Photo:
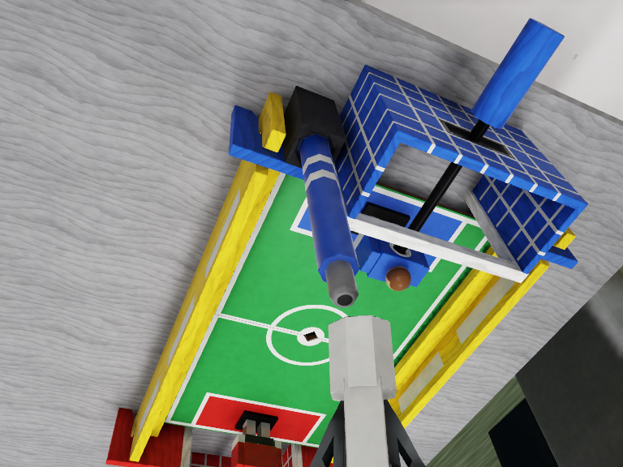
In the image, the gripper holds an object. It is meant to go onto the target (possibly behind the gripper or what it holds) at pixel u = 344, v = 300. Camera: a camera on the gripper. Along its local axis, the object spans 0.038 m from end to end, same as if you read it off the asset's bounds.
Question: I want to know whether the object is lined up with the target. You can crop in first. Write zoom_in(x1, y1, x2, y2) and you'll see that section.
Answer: zoom_in(260, 230, 470, 440)
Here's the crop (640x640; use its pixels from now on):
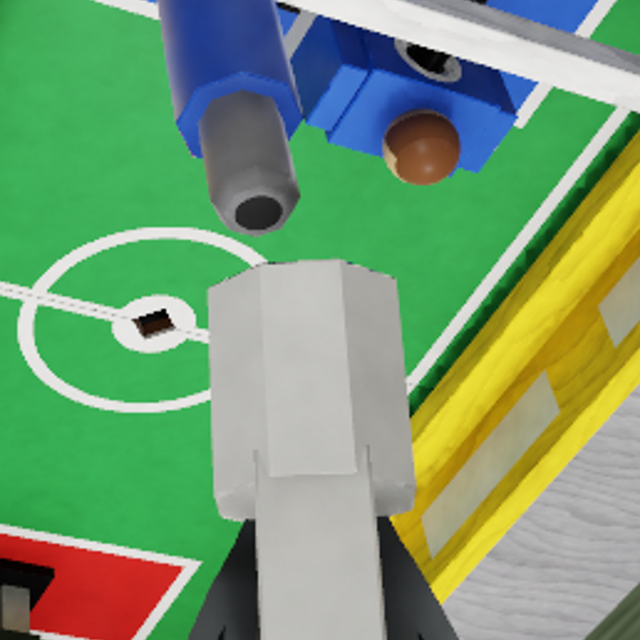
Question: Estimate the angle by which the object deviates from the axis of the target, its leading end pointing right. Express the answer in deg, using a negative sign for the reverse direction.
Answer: 8
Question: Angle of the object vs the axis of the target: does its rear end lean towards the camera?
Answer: No
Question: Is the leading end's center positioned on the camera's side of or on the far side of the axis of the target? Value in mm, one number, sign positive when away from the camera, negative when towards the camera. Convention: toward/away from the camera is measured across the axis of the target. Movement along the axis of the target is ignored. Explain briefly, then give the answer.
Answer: Leading end at (302, 295), target at (258, 213)
Gap along the axis ≈ 12.3 mm
Pushed straight on, it lands at (280, 197)
Its miss has a component of 11.4 px towards the camera
Scale that way ≈ 7.65 px/mm
Offset = 11.4 / 7.65 = 1.5 mm
So: -1.5
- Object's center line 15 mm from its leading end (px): (313, 467)
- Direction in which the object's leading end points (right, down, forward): [-0.01, -0.85, 0.52]
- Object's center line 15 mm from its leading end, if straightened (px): (333, 434)
